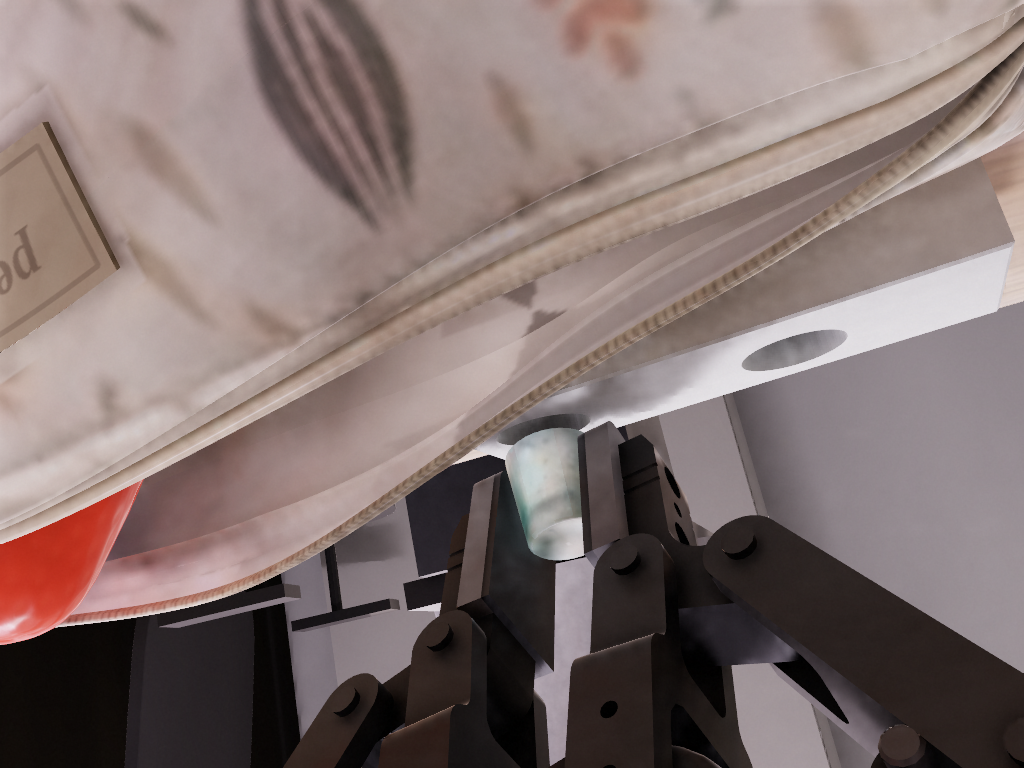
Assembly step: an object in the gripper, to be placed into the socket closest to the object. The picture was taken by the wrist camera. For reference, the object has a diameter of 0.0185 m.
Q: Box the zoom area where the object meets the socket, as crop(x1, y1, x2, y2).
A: crop(470, 390, 680, 600)
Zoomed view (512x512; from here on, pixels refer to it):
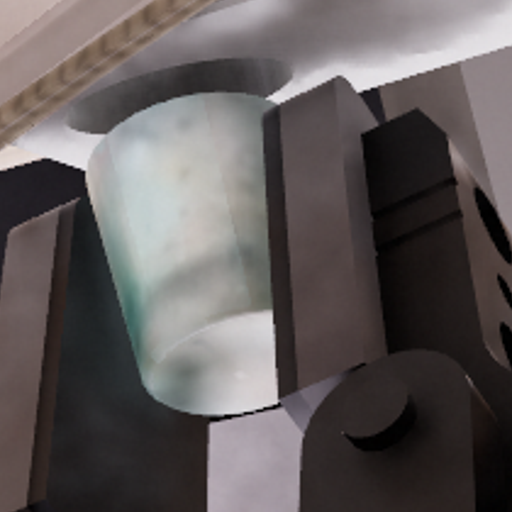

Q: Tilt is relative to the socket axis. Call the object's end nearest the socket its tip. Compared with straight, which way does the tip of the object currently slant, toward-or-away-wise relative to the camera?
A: Away from the camera

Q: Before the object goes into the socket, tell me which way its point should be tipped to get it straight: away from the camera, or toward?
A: Toward

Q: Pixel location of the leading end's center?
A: x=194, y=159

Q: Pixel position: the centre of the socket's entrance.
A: x=179, y=97

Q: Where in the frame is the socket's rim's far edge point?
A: x=185, y=125

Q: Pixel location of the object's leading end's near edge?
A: x=179, y=97

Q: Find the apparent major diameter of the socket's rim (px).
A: 235

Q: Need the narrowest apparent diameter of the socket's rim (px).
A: 60

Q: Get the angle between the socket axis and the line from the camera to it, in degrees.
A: 75

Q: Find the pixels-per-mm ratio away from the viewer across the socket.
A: 3.0

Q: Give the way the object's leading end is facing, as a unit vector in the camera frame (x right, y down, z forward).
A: [-0.17, -0.76, 0.62]

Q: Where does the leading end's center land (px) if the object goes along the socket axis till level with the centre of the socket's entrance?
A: x=180, y=97

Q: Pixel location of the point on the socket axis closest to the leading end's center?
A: x=192, y=159

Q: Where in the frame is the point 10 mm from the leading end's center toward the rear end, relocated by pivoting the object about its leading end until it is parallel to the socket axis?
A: x=220, y=275
